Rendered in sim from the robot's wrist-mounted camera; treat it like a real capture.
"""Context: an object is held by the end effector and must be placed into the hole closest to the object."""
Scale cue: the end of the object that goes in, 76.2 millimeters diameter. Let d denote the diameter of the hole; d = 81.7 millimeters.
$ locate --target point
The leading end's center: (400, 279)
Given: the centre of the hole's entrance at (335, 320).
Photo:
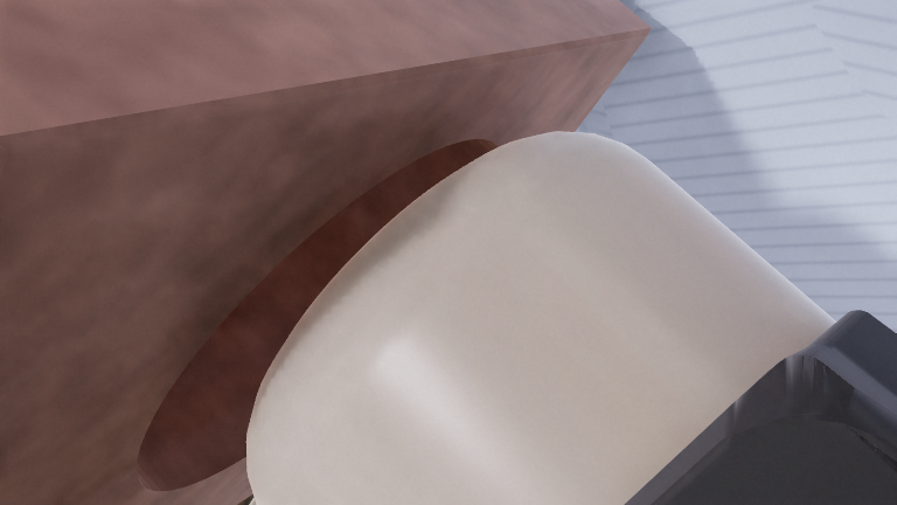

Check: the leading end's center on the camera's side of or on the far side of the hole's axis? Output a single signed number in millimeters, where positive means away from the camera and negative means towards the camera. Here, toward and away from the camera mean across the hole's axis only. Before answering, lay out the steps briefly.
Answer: Leading end at (400, 279), hole at (335, 320)
Gap along the axis ≈ 8.1 mm
Pushed straight in, it lands at (363, 242)
Its miss has a component of 35.9 px towards the camera
Scale that way ≈ 1.7 px/mm
Offset = 35.9 / 1.7 = 21.1 mm
So: -21.1

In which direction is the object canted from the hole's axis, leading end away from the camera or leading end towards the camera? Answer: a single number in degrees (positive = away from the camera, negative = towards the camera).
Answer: 1

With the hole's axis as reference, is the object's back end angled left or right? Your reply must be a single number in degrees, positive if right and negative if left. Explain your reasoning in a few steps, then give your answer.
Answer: Leading end at (400, 279)
30 mm back along its center line: (540, 422)
If it were straight, that would be at (542, 421)
The difference has a component of 1.7 px left
At about 6.93 px/mm, that's 1.7 / 6.93 = 0.2 mm
Its back end leans asin(0.2 / 30) = 0° that way
So: 0

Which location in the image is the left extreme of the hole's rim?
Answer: (160, 491)

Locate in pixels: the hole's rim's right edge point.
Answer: (502, 157)

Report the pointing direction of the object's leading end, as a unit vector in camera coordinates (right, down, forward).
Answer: [-0.69, -0.68, 0.25]

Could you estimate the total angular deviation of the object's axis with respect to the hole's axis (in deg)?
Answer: 1
